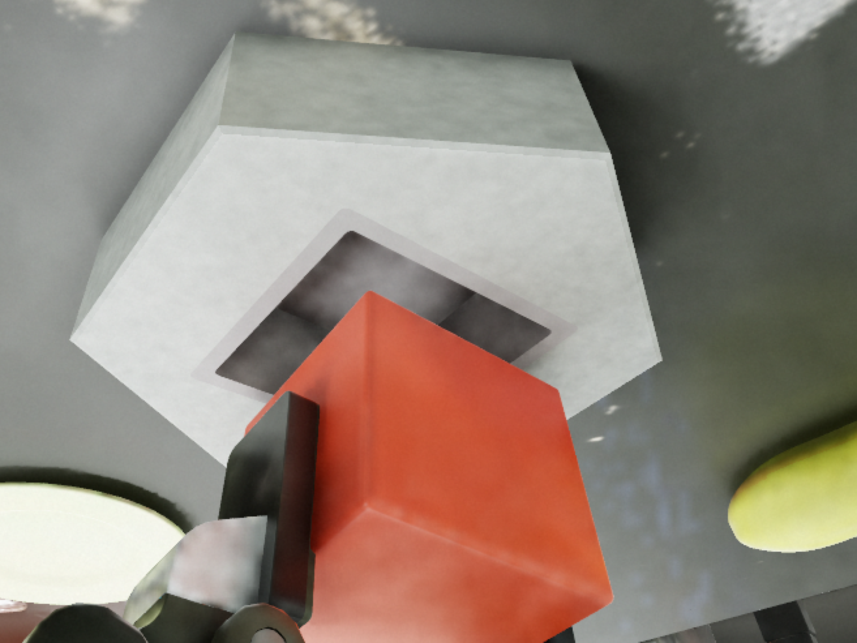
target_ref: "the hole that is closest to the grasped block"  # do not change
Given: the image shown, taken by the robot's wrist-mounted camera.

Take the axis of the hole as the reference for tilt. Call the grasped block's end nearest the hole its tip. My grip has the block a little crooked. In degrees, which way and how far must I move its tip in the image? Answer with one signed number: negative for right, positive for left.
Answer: 1.8°

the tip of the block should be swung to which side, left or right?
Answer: left

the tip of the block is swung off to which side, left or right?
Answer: right

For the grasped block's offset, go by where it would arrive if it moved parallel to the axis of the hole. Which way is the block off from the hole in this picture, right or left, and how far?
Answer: Right, 2.9 mm

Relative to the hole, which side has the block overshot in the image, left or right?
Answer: Right

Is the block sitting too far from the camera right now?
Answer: Yes

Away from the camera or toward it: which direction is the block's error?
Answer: Away from the camera.

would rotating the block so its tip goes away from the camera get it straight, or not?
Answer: no
